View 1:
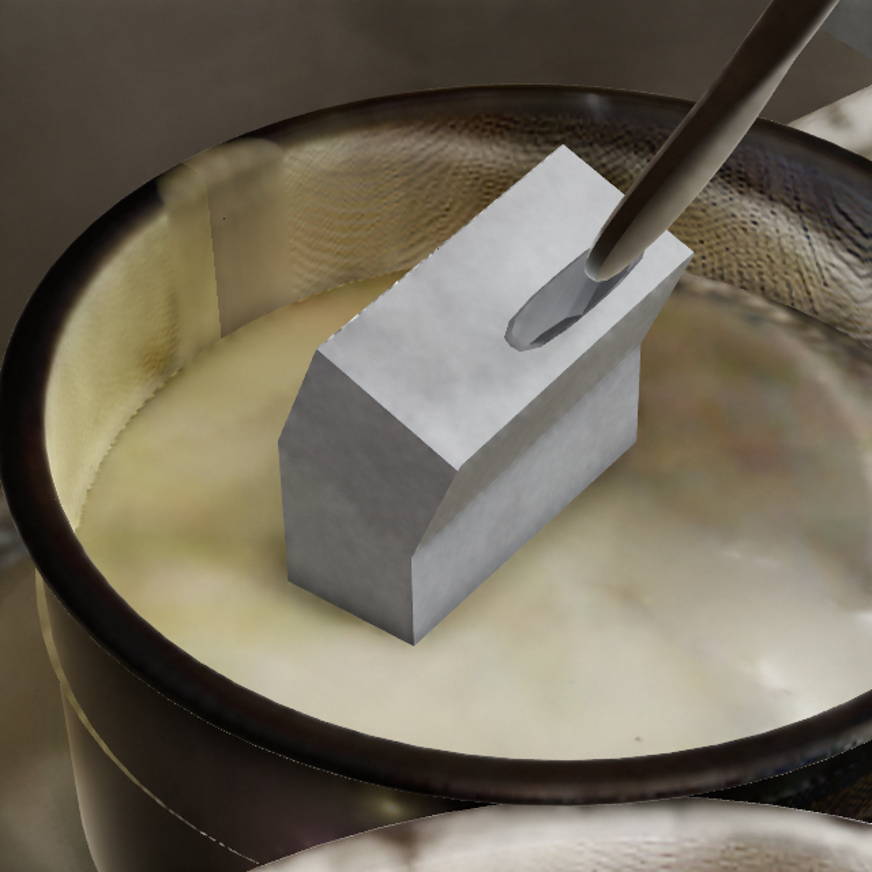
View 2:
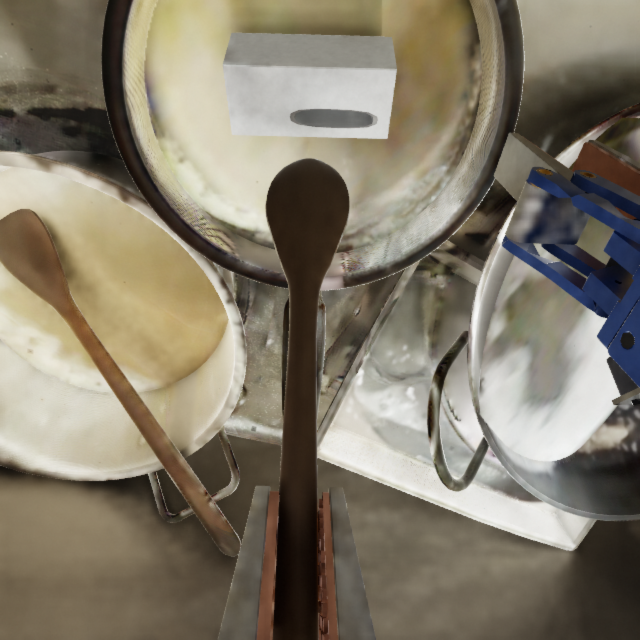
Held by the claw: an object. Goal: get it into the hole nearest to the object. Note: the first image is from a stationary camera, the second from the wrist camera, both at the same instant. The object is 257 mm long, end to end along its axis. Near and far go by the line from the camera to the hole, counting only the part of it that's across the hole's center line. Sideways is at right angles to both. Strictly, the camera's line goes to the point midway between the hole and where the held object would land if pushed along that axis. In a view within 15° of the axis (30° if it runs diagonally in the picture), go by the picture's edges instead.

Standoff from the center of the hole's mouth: 26.3 mm
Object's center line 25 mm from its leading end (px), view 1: x=668, y=189
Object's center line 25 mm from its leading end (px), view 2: x=308, y=198

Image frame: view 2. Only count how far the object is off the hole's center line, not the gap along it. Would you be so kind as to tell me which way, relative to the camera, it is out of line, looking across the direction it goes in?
Away from the camera

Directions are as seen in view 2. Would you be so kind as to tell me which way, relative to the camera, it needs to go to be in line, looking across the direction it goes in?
Toward the camera
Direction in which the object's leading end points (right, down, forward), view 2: [0.01, -0.84, 0.54]
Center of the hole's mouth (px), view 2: x=333, y=118

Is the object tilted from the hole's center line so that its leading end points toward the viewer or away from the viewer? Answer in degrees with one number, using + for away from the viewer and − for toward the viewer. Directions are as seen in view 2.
-5.2

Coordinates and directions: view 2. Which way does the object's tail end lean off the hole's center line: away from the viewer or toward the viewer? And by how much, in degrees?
5.2 degrees away
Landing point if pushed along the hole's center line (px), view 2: x=311, y=130
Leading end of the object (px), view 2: x=309, y=161
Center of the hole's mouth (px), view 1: x=577, y=289
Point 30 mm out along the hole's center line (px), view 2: x=333, y=153
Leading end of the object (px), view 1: x=613, y=262
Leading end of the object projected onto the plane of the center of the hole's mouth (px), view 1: x=569, y=341
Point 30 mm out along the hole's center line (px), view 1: x=626, y=198

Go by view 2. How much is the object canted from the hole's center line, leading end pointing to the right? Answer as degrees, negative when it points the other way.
-0.8

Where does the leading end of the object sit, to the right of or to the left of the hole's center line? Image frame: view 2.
Left

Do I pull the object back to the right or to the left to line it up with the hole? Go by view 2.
right
